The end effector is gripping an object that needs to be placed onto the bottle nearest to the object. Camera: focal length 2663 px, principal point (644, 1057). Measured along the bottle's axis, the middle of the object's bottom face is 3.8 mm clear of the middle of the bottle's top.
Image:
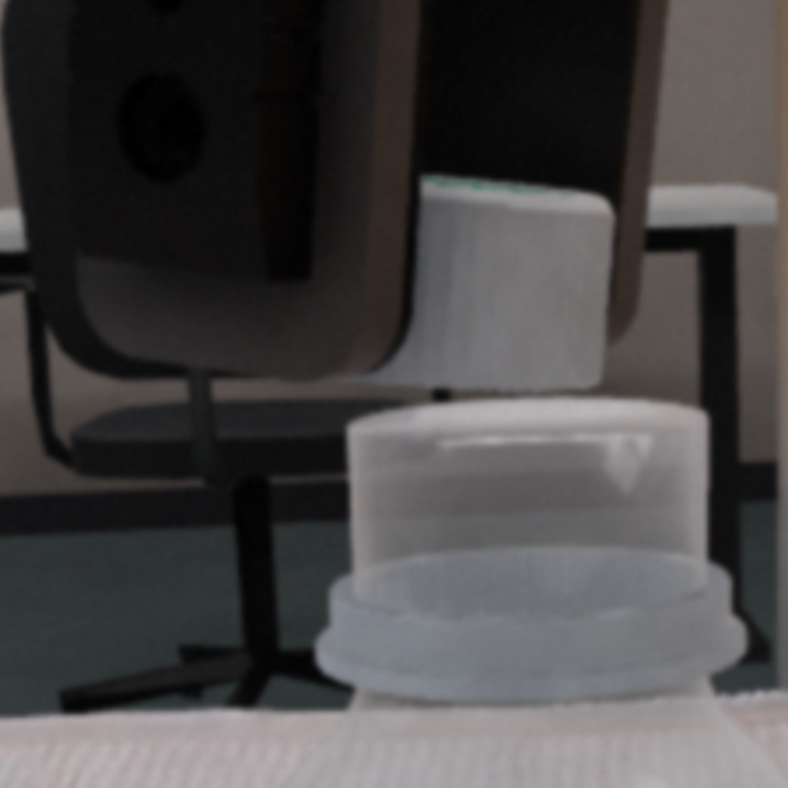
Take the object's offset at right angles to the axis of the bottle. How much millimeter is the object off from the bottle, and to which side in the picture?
9.8 mm to the left

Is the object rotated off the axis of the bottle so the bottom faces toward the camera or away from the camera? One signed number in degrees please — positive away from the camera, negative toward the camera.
-0.9
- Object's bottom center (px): (389, 364)
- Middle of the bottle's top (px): (528, 419)
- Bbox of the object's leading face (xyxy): [175, 340, 601, 391]
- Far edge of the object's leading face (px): (392, 346)
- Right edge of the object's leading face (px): (600, 381)
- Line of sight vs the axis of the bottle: 83.0°
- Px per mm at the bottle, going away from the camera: 1.8
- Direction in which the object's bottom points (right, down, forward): [-0.09, 0.94, 0.33]
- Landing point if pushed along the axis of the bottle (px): (392, 417)
